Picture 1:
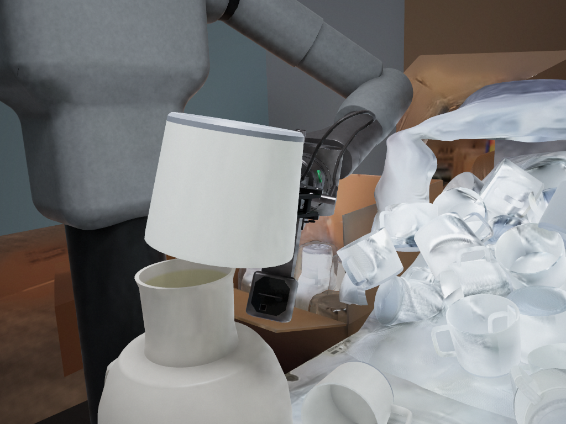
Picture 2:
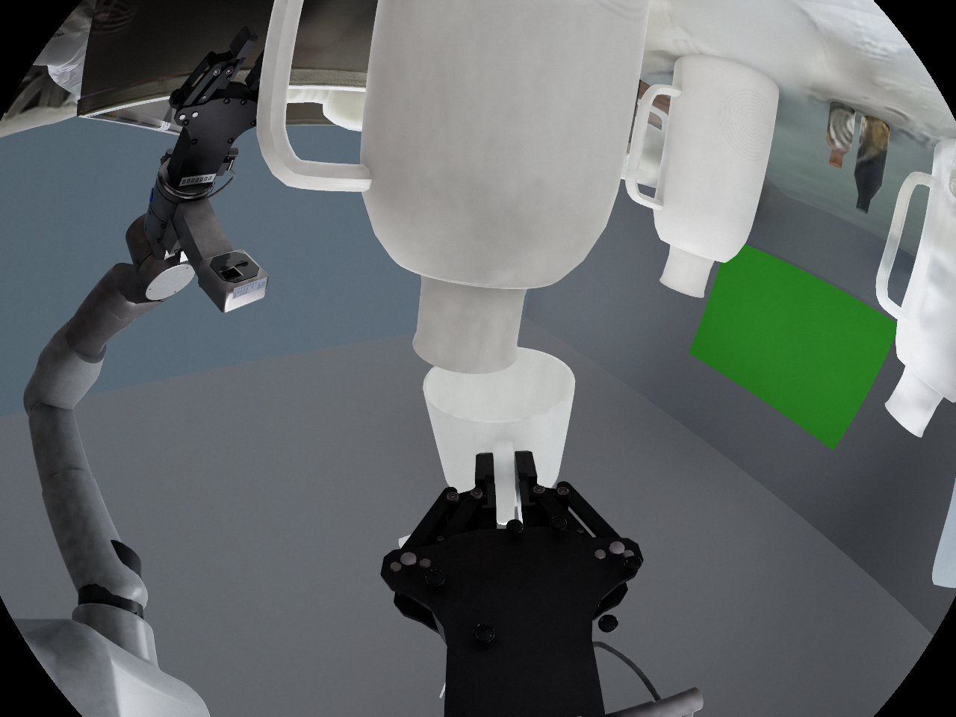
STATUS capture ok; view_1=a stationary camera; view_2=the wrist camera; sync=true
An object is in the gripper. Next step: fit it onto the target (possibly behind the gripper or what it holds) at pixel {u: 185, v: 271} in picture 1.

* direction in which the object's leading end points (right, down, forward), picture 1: [-0.16, 0.97, 0.18]
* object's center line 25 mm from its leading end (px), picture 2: (500, 412)
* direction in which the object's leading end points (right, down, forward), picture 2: [-0.06, -0.90, -0.44]
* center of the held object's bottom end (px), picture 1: (220, 244)
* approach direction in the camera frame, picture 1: [0.04, 0.98, 0.21]
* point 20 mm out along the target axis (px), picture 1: (183, 240)
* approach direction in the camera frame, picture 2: [0.13, -0.86, -0.49]
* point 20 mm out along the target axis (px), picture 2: (462, 373)
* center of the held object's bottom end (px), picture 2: (498, 377)
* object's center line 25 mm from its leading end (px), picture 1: (225, 204)
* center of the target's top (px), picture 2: (465, 345)
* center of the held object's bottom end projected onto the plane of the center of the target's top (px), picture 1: (222, 270)
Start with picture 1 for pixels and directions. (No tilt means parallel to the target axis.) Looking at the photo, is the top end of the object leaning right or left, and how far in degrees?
Right, 11.3°
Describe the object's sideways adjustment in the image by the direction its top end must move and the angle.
Left, 11.3°
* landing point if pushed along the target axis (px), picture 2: (503, 353)
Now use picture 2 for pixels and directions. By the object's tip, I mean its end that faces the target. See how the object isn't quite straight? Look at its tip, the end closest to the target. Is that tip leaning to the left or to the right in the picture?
Left
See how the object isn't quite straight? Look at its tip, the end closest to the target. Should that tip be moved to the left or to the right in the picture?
Right
